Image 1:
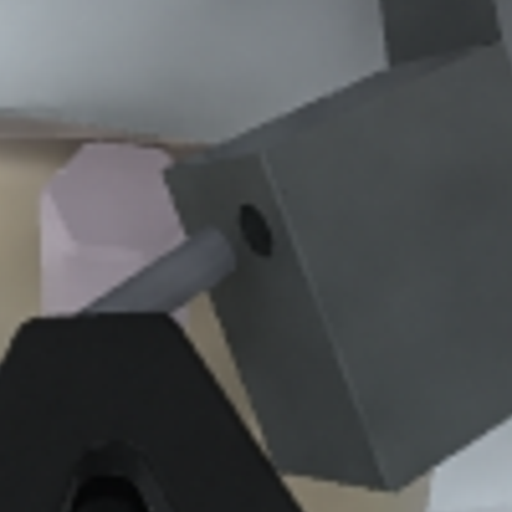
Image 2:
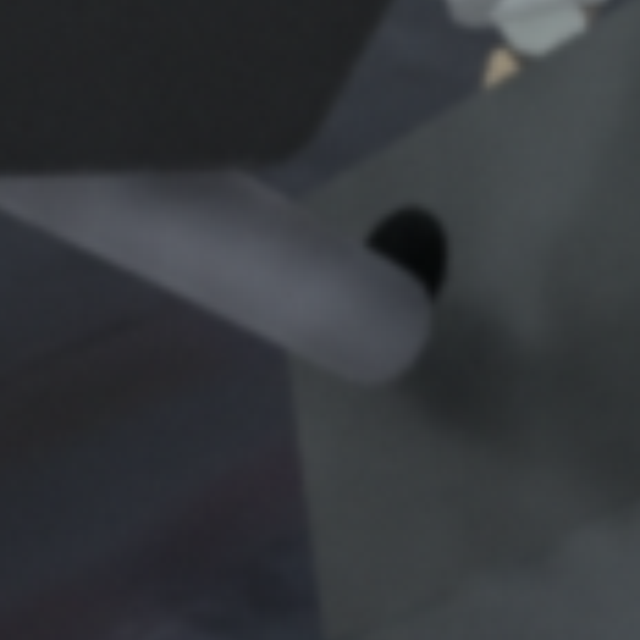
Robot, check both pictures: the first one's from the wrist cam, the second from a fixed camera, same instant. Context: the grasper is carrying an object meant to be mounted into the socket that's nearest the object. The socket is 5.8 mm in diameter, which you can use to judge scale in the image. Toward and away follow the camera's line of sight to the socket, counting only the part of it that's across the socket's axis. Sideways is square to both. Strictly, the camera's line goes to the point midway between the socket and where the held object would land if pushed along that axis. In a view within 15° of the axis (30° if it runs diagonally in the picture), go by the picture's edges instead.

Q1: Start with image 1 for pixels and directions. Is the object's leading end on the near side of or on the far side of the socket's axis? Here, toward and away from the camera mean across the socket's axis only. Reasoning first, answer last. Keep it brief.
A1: Image 1: leading end at [221, 248], socket at [255, 230]
Image 2: leading end at [384, 329], socket at [400, 268]
Let g be the gap along the axis, d the offset away from image 1's camera, and s the offset downward in image 1
s ≈ 0.0 mm
In image 1 it looks 3.9 mm out along the axis: 0.89 g + 0.46 d = 3.9
In image 2 it looks -0.3 mm out along the axis: 0.8 g - 0.47 d - 0.37 s = -0.3
Solving: g = 2.2 mm, d = 4.3 mm
=> Far side

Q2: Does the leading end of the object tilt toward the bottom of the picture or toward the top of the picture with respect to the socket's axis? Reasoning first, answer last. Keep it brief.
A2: Leading end at [221, 248]
10 mm back along its center line: [143, 300]
If it were straight, that would be at [137, 290]
The difference has a component of 11.8 px toward the bottom of the picture
At about 10.43 px/mm, that's 11.8 / 10.43 = 1.1 mm
Its tail end leans asin(1.1 / 10) = 6° that way, so its leading end points toward the top of the picture
=> Up

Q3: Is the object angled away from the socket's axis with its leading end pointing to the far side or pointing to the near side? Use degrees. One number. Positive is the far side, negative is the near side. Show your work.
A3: Leading end at [221, 248]
10 mm back along its center line: [143, 300]
If it were straight, that would be at [137, 290]
The difference has a component of 0.4 px to the near side
At about 4.01 px/mm, that's 0.4 / 4.01 = 0.1 mm
Its tail end leans asin(0.1 / 10) = 1° that way, so its leading end points to the far side
=> +1
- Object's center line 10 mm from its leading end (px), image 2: [182, 218]
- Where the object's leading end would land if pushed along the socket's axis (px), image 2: [425, 345]
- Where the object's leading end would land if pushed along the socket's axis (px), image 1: [238, 239]

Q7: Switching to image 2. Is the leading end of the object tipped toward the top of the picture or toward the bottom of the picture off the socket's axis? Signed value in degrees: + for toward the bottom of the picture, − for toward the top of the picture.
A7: +5

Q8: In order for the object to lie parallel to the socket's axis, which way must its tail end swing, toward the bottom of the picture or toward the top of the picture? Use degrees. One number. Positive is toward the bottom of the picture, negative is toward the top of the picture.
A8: +5
